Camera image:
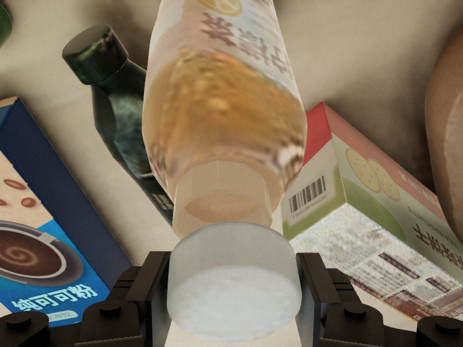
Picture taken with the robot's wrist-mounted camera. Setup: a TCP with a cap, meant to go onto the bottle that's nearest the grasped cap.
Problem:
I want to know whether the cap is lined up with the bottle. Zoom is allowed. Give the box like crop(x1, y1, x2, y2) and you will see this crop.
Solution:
crop(120, 150, 310, 340)
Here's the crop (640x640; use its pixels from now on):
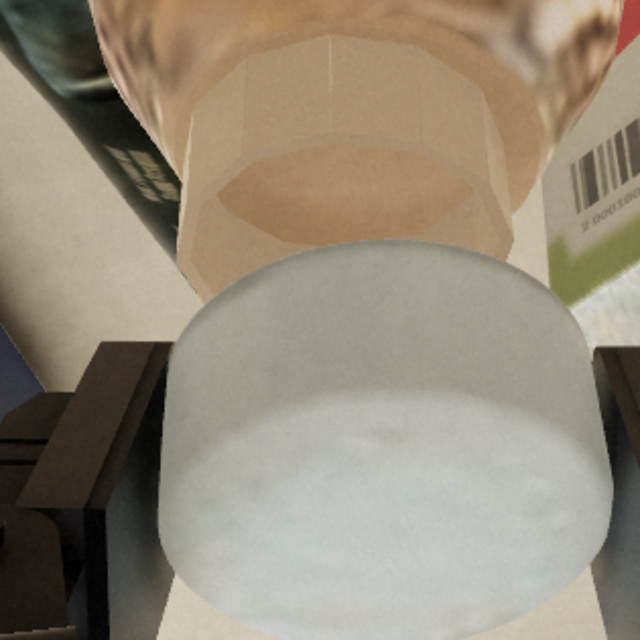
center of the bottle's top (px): (344, 252)
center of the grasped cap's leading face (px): (378, 378)
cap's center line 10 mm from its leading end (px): (383, 470)
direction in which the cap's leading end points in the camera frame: [-0.05, -0.66, 0.75]
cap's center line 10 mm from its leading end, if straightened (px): (380, 471)
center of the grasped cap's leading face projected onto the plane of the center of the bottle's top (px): (375, 252)
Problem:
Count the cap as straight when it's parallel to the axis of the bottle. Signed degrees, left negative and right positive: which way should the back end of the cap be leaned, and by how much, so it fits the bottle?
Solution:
-2°
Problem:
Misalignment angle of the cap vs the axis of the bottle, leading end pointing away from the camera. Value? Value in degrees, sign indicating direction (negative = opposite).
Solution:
1
